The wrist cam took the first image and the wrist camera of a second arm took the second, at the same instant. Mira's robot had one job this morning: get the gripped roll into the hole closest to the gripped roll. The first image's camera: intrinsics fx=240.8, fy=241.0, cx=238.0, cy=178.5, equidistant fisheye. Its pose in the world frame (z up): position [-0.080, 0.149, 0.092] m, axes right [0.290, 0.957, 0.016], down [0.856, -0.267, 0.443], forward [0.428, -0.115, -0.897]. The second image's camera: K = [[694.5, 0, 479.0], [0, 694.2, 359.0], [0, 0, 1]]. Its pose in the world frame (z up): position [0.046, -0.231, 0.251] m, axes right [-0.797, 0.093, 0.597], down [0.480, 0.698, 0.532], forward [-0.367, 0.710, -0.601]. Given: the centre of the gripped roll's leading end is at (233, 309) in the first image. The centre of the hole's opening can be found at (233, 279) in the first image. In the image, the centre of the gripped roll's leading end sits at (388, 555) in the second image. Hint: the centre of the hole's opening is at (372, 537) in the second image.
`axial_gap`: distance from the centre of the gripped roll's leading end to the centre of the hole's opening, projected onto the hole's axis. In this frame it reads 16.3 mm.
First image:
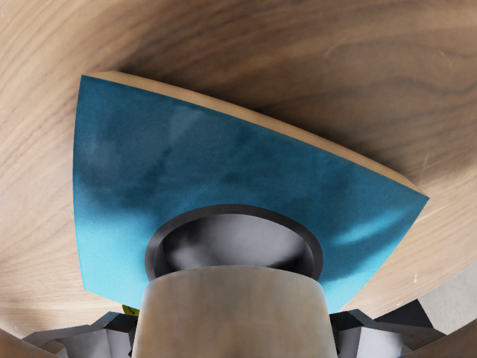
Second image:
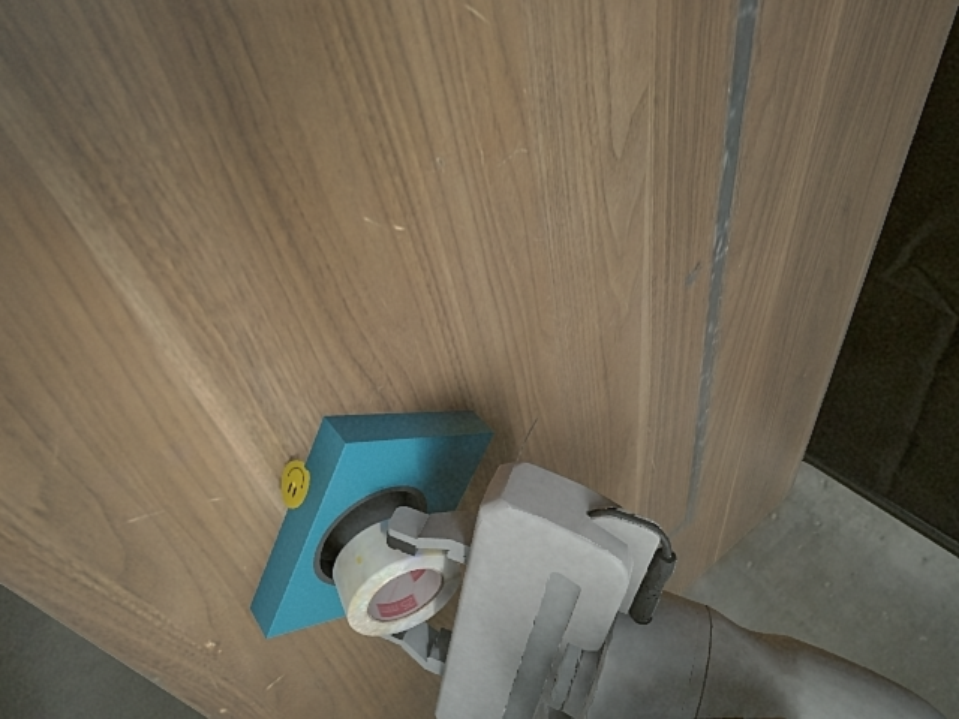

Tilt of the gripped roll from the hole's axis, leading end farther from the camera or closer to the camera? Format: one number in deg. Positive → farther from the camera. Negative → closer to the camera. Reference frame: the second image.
4

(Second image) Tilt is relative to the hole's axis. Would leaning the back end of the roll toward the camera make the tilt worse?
Yes

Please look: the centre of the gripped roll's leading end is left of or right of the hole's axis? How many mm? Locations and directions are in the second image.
1.1 mm right

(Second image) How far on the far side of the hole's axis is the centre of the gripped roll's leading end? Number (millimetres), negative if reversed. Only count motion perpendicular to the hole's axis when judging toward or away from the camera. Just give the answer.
0.4

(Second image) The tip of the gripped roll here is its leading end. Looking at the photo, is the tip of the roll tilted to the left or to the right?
To the right.

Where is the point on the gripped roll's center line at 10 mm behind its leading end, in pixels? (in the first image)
(233, 334)

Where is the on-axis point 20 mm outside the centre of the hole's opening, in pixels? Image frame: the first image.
(233, 319)

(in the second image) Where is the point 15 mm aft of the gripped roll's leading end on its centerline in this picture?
(397, 576)

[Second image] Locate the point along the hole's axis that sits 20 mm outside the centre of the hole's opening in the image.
(390, 561)

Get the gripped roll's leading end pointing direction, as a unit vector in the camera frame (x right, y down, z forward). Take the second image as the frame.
[-0.43, -0.58, 0.69]

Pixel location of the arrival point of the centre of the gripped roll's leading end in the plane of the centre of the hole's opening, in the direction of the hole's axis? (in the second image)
(374, 536)

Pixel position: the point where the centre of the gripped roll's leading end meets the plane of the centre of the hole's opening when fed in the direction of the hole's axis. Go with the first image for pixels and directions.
(233, 278)
